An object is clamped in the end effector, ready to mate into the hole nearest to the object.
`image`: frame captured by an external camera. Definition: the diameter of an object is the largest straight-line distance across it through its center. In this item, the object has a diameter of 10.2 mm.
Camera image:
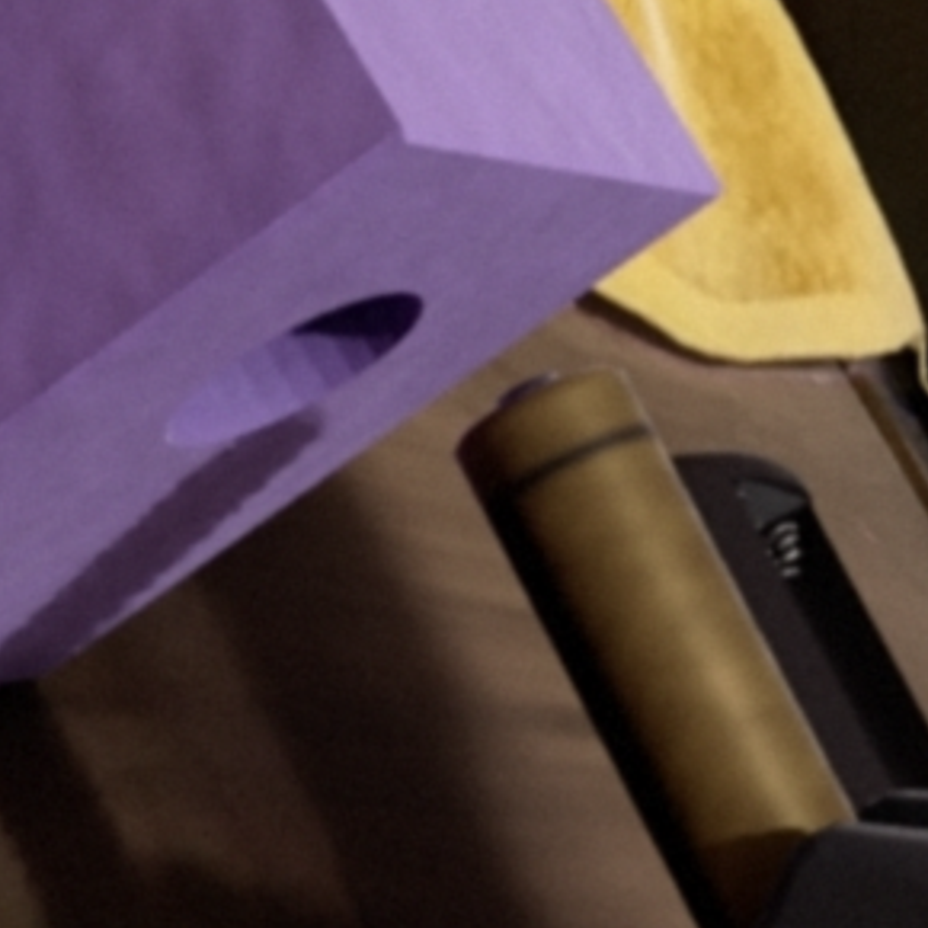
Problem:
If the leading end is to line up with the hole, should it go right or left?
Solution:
left
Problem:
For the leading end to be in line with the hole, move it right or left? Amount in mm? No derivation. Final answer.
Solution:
left, 10.1 mm
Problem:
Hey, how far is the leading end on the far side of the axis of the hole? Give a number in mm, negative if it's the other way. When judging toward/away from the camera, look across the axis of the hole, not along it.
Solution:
-1.4
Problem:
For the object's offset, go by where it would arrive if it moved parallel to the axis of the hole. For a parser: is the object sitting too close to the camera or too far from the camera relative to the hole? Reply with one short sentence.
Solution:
It is too close to the camera.
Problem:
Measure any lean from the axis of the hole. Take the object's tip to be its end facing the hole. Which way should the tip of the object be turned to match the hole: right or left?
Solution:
Left
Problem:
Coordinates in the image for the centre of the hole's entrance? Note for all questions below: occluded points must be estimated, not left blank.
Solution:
(297, 370)
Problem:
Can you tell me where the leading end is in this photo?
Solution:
(525, 388)
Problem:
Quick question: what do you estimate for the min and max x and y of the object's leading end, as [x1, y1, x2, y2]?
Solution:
[442, 344, 607, 432]
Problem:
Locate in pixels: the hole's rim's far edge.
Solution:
(320, 398)
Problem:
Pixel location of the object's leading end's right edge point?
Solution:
(608, 348)
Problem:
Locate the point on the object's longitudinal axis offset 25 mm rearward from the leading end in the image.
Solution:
(734, 790)
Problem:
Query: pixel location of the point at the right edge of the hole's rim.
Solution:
(423, 299)
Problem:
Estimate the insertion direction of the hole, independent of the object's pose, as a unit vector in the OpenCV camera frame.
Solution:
[-0.53, -0.84, 0.09]
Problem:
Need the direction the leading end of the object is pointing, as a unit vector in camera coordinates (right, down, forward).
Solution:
[-0.47, -0.88, 0.08]
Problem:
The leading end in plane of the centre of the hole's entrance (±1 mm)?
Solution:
no
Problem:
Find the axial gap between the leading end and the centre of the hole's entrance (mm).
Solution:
7.6 mm
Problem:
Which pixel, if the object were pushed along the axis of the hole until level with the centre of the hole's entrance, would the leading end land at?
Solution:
(455, 273)
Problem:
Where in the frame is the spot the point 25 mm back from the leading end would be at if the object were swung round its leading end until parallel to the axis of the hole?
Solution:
(761, 774)
